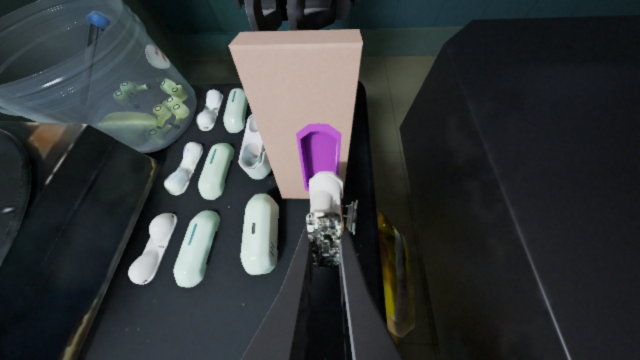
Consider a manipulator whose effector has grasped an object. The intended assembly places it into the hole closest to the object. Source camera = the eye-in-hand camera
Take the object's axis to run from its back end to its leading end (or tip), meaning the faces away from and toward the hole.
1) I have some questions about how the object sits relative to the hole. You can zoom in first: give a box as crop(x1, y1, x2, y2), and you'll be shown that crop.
crop(230, 70, 470, 310)
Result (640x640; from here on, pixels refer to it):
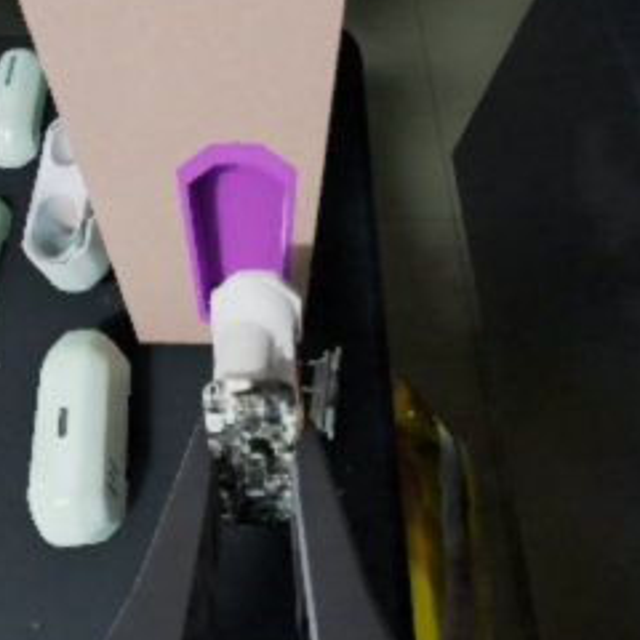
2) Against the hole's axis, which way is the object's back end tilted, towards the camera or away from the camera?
Towards
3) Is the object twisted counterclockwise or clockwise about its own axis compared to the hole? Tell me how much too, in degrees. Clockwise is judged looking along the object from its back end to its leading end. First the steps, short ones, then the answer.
Across its leading end, its midline runs from (218, 374) to (297, 374)
Matched to the hole, that would run from (217, 373) to (297, 374)
So it's rolled about 1° counterclockwise
=> Counterclockwise, 1°
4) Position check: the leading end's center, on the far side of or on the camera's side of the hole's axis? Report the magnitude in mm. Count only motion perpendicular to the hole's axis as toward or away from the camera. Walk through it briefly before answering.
Leading end at (257, 374), hole at (240, 258)
Gap along the axis ≈ 33.2 mm
Pushed straight in, it lands at (259, 259)
Its miss has a component of 0.6 px away from the camera
Scale that way ≈ 2.55 px/mm
Offset = 0.6 / 2.55 = 0.2 mm
=> Far side, 0.2 mm
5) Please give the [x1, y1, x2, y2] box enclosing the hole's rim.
[189, 163, 287, 323]
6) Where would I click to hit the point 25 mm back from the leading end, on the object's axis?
(255, 476)
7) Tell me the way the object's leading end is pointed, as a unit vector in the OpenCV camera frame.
[0.04, -0.61, 0.80]
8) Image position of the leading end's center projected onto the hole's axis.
(235, 373)
